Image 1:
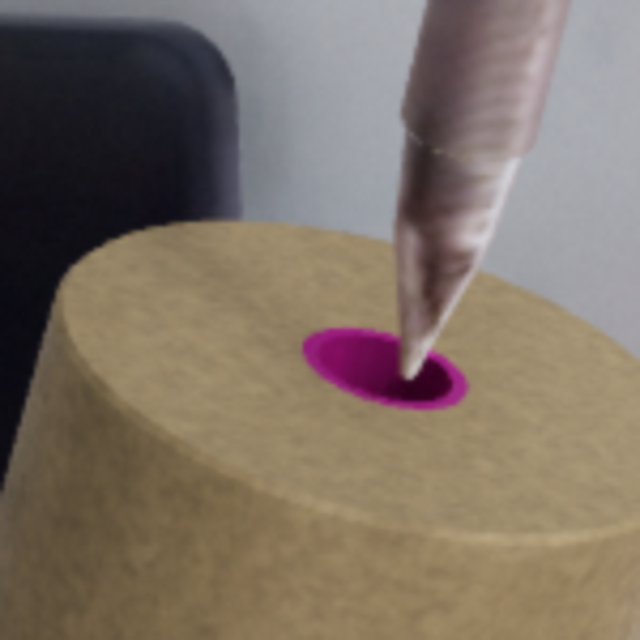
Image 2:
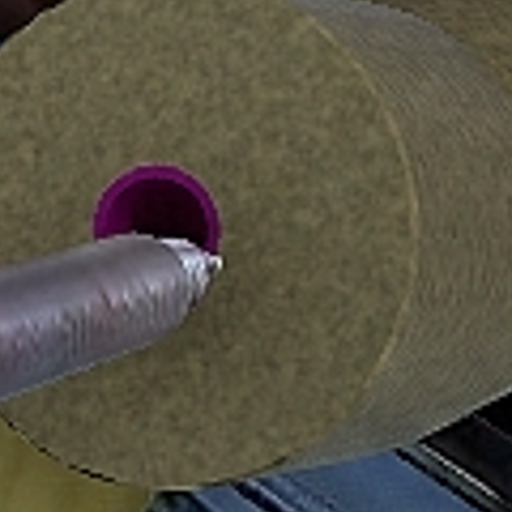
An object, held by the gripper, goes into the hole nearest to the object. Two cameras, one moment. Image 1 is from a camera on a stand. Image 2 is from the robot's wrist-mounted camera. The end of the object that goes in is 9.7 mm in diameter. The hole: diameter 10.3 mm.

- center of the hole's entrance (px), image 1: (385, 368)
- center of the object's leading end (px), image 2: (217, 262)

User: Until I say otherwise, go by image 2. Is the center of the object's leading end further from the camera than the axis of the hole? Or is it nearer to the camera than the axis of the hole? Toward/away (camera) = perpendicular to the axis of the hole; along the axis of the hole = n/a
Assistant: nearer

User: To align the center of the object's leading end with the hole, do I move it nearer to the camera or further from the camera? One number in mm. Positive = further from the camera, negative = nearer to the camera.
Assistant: 7.4

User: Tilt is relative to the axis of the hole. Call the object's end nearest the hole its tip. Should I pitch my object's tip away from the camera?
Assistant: No.

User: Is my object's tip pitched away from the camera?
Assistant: Yes.
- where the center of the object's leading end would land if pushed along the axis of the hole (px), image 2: (231, 261)
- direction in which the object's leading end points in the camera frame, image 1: [-0.27, 0.88, 0.40]
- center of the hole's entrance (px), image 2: (155, 231)
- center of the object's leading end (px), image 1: (407, 375)

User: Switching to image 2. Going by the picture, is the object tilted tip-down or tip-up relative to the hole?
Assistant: tip-up
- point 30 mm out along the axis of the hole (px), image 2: (11, 234)
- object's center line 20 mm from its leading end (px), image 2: (138, 287)
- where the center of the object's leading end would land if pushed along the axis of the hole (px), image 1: (394, 416)
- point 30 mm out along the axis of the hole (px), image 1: (496, 4)

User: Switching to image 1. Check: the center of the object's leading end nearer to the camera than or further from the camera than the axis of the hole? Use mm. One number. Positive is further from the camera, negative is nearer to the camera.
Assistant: -7.8

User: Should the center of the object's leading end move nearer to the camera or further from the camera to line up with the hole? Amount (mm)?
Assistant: 7.8 mm further
